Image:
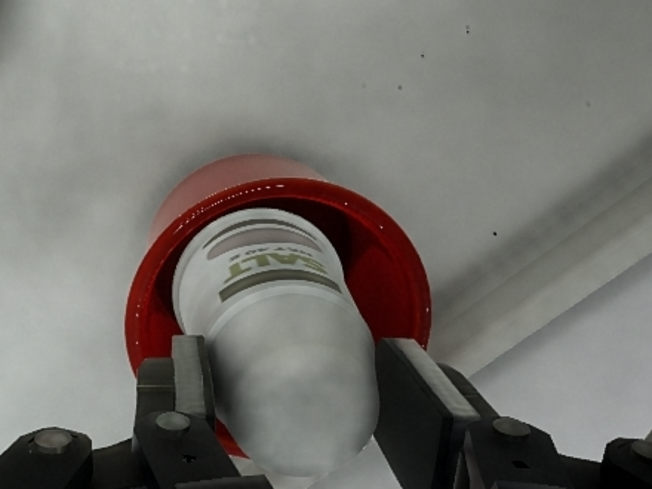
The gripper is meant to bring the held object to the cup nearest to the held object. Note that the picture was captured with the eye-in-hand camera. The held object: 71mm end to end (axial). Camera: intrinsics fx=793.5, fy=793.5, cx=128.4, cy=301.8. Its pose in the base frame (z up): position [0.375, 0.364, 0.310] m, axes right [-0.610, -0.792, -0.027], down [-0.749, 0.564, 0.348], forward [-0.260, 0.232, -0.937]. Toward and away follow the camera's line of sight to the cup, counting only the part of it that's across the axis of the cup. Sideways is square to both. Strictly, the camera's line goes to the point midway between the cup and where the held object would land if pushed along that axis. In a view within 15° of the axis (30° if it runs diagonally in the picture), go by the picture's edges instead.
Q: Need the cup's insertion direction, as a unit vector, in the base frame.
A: [0.00, 0.00, -1.00]

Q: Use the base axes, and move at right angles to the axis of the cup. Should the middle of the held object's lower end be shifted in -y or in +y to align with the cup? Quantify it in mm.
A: 4 mm +y

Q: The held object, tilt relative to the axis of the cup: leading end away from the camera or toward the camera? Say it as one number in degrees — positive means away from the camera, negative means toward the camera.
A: -1

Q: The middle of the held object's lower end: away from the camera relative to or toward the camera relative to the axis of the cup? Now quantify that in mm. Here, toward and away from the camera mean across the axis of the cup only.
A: 21 mm toward

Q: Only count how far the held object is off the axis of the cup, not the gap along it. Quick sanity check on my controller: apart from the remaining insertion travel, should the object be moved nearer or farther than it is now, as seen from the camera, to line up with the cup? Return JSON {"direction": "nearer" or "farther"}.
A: {"direction": "farther"}

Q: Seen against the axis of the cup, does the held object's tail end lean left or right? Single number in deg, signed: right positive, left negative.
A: 0

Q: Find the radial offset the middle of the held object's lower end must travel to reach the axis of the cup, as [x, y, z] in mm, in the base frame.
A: [-20.9, 4.2, 0.0]

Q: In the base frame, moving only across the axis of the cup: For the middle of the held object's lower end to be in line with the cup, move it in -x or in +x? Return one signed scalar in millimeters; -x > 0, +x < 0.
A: 21
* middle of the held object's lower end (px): (256, 290)
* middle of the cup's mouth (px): (276, 328)
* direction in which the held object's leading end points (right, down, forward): [0.02, -0.36, 0.93]
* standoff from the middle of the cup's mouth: 20 mm
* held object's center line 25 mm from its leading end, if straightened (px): (269, 325)
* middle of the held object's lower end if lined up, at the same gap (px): (287, 355)
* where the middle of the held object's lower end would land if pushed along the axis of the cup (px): (248, 267)
